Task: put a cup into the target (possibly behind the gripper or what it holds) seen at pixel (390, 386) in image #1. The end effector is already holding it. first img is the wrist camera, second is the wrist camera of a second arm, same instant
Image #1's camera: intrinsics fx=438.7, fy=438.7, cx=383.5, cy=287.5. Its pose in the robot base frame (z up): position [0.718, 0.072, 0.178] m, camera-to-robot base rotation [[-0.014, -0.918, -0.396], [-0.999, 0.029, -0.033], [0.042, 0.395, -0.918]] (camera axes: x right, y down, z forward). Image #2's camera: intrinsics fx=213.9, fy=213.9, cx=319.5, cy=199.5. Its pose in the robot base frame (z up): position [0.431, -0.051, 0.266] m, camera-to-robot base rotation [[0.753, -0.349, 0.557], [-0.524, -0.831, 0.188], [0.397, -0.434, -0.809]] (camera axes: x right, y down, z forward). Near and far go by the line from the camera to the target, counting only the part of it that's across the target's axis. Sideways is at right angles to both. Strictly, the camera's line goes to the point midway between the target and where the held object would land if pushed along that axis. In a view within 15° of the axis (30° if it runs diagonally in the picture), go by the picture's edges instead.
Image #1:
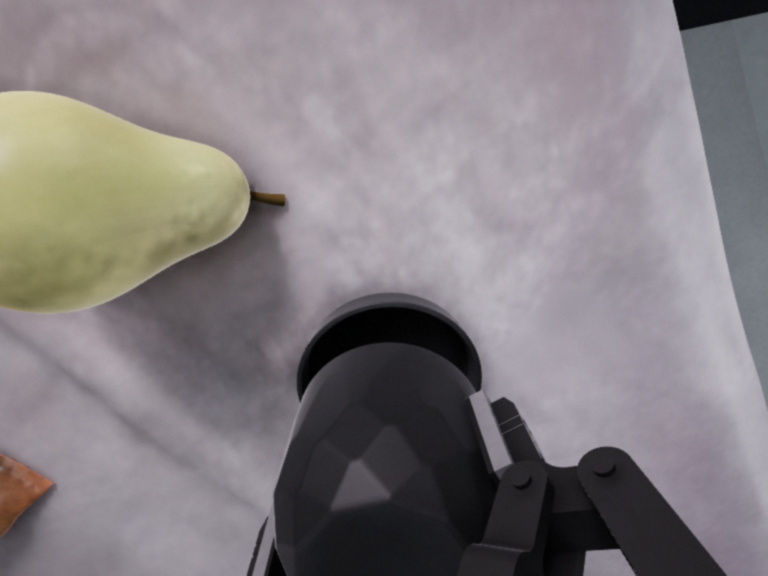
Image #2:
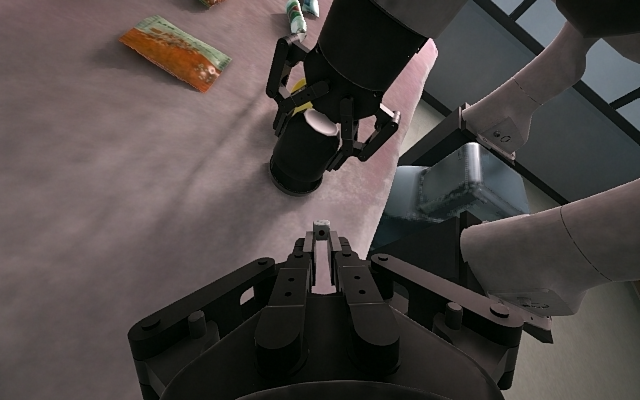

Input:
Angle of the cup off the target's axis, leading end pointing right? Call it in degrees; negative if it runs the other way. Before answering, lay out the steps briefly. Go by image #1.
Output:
Leading end at (390, 428)
50 mm back along its center line: (387, 526)
If it were straight, that would be at (399, 543)
The difference has a component of 10.9 px left
At about 3.35 px/mm, that's 10.9 / 3.35 = 3.3 mm
Its rear end leans asin(3.3 / 50) = 4° that way, so its leading end points right
Final answer: 4

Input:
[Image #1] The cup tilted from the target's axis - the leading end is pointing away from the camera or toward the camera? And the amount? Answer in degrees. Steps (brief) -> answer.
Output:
Leading end at (390, 428)
50 mm back along its center line: (387, 526)
If it were straight, that would be at (399, 543)
The difference has a component of 16.6 px toward the camera
At about 2.33 px/mm, that's 16.6 / 2.33 = 7.1 mm
Its rear end leans asin(7.1 / 50) = 8° that way, so its leading end points away from the camera
Final answer: 8° away

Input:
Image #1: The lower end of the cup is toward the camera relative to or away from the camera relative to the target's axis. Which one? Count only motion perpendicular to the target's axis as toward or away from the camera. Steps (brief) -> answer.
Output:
Image #1: leading end at (390, 428), target at (390, 386)
Image #2: leading end at (299, 160), target at (297, 168)
Let g be the gap along the axis, d the offset away from image #1's camera, and s the offset to the right in image #1
s ≈ -1.4 mm
In image #1 it looks 16.7 mm out along the axis: 0.59 g + 0.81 d = 16.7
In image #2 it looks 11.2 mm out along the axis: 0.63 g - 0.66 d - 0.4 s = 11.2
Solving: g = 21.8 mm, d = 4.7 mm
Final answer: away
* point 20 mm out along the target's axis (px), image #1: (392, 416)
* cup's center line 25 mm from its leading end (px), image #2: (306, 147)
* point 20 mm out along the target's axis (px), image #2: (301, 161)
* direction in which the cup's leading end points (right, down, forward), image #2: [-0.46, 0.54, 0.71]
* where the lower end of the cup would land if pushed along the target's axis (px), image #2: (294, 169)
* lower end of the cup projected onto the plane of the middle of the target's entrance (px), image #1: (387, 395)

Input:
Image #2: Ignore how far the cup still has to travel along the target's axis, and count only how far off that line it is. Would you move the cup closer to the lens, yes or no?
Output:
No

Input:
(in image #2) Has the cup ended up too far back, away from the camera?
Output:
No
